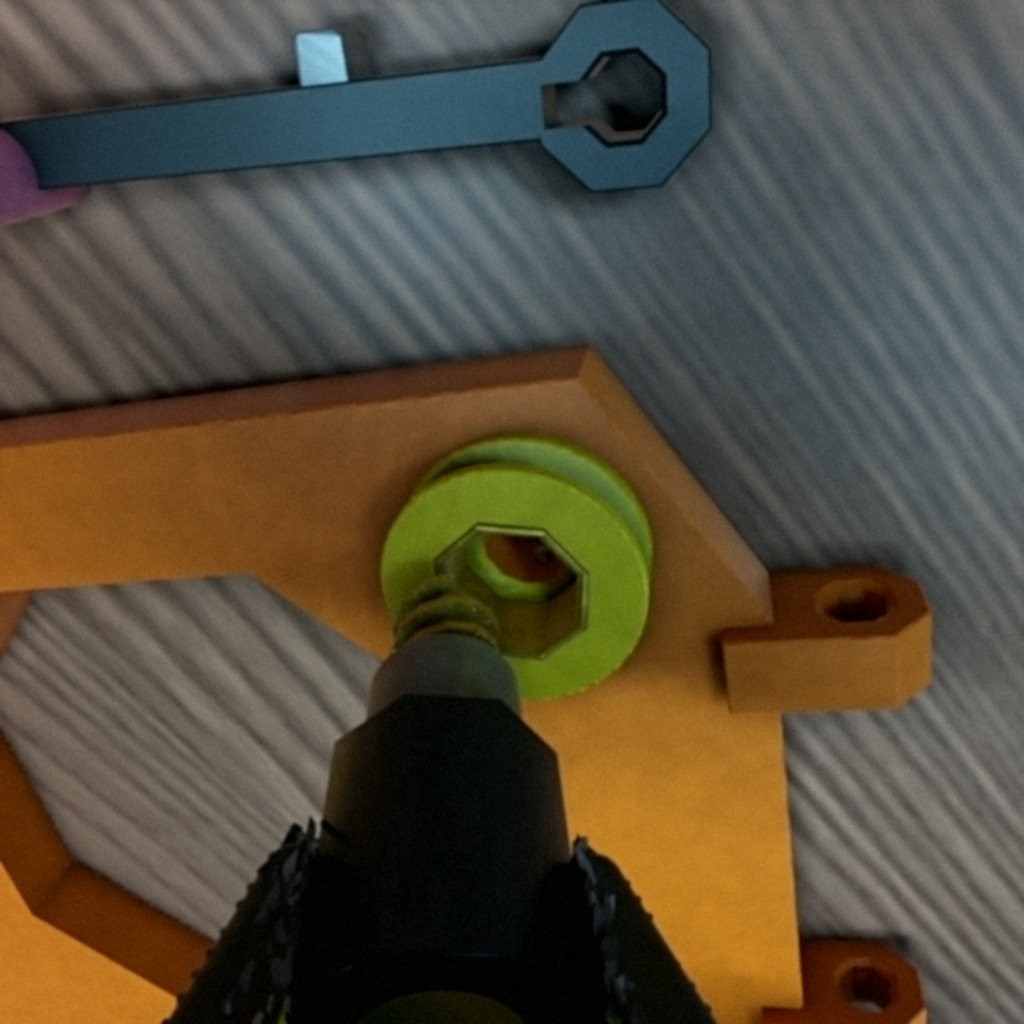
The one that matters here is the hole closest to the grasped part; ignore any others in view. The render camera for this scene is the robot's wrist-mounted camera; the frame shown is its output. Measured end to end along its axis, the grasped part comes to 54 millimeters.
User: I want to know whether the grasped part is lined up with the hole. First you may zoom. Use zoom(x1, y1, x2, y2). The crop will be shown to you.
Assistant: zoom(250, 360, 770, 880)
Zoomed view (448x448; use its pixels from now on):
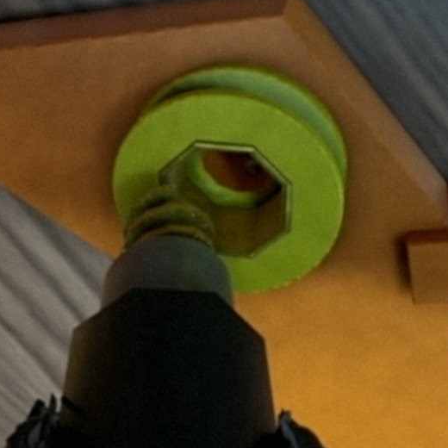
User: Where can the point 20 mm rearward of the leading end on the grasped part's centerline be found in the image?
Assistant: [167, 313]
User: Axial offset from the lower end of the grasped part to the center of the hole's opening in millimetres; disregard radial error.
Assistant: 5.1 mm
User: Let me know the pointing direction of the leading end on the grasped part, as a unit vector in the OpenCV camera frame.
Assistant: [-0.05, -0.47, 0.88]
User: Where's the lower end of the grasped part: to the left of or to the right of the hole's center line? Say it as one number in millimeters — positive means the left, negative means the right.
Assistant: +6.6
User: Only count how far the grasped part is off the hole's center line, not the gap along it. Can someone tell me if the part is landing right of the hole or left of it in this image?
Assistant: It's landing left of it.
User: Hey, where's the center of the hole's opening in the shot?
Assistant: [224, 202]
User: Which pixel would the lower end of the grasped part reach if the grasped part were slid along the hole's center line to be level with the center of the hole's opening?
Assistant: [177, 197]
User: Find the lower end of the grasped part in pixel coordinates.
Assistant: [169, 217]
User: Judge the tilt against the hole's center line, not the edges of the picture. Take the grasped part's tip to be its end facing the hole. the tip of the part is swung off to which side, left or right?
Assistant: left
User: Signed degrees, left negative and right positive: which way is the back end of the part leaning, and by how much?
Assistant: +13°
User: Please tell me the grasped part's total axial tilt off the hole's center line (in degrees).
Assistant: 14
